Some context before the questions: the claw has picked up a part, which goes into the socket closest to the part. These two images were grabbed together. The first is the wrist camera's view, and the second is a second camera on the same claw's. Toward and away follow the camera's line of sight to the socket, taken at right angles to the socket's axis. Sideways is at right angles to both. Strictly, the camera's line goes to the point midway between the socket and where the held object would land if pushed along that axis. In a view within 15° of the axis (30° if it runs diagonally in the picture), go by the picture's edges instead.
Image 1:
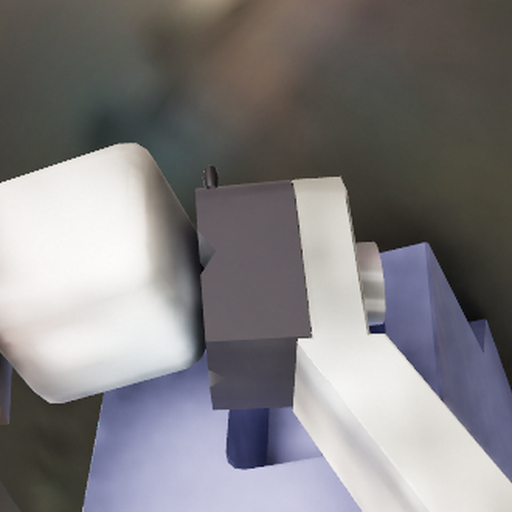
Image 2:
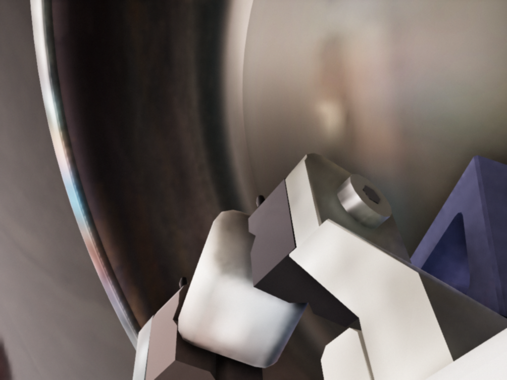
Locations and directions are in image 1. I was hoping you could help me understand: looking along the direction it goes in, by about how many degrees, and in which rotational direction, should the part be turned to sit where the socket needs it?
7° clockwise
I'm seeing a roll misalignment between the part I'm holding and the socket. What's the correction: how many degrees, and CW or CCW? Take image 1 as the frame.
7° CW
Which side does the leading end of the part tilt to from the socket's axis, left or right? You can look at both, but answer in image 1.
Left
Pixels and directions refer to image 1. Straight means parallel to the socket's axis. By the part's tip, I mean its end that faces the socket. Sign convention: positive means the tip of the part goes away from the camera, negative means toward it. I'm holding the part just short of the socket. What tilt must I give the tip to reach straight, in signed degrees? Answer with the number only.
-5
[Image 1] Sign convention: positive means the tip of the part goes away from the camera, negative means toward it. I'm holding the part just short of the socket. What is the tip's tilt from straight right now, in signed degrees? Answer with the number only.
5
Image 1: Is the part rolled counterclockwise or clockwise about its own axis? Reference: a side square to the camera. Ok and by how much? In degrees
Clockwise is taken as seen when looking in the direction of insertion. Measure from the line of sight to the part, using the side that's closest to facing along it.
Clockwise, 27°
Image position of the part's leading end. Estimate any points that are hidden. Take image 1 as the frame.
(130, 325)
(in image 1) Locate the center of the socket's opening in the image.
(306, 384)
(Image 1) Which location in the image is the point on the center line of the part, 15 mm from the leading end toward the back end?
(67, 235)
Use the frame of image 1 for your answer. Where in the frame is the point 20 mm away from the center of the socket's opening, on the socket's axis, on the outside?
(233, 271)
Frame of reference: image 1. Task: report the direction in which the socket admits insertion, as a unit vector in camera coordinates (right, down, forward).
[0.45, 0.73, 0.52]
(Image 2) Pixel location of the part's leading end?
(297, 304)
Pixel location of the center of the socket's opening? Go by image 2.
(438, 284)
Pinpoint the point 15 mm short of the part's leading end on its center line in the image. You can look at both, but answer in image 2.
(214, 275)
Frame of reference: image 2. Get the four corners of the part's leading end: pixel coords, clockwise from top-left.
(318, 237), (314, 302), (274, 375), (283, 306)
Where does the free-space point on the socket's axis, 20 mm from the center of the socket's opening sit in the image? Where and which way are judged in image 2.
(320, 243)
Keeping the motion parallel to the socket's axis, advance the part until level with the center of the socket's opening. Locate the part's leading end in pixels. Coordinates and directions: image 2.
(408, 343)
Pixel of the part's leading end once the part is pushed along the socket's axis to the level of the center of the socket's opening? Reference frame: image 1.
(211, 431)
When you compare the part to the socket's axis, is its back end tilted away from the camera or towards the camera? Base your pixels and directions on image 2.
Towards
